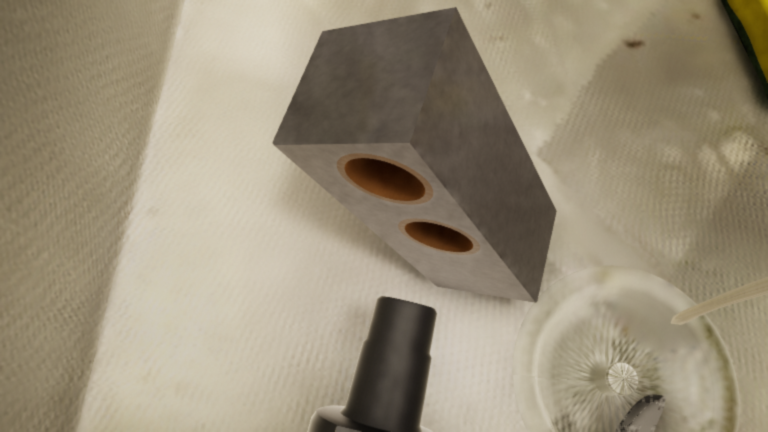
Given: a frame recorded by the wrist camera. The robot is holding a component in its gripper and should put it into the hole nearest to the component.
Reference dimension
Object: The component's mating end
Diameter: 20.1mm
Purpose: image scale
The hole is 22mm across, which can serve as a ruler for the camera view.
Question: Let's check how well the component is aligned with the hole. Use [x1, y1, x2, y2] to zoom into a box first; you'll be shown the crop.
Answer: [270, 112, 590, 432]
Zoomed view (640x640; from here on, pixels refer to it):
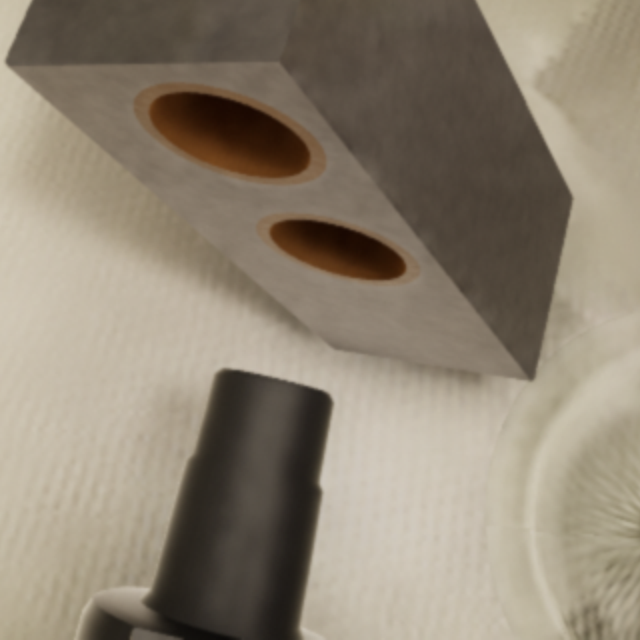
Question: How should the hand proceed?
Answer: Swing the component's back end 4° left and 8° to the near side, pivoting on its leading end. Move the component 3.2 mm right and 7.8 mm to the far side. Then push it straight in.
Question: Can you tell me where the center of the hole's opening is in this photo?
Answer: (336, 251)
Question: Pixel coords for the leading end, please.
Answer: (275, 381)
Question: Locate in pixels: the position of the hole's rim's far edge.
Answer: (329, 272)
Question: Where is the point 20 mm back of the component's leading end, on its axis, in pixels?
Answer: (242, 525)
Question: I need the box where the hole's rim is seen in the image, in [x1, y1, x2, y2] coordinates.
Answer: [269, 219, 406, 280]
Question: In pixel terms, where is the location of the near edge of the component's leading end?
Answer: (276, 377)
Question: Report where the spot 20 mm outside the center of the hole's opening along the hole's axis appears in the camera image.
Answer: (300, 372)
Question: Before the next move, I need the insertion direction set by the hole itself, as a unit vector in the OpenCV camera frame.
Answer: [0.30, -0.89, 0.34]
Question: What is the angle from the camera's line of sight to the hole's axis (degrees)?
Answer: 71
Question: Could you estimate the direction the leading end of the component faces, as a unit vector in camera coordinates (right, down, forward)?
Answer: [0.23, -0.95, 0.21]
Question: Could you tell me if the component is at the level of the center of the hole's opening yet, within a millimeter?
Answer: no
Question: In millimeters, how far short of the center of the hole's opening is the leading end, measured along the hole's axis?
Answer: 24.1 mm
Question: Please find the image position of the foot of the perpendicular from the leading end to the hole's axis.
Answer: (293, 398)
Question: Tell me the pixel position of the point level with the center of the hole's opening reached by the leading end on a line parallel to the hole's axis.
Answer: (321, 228)
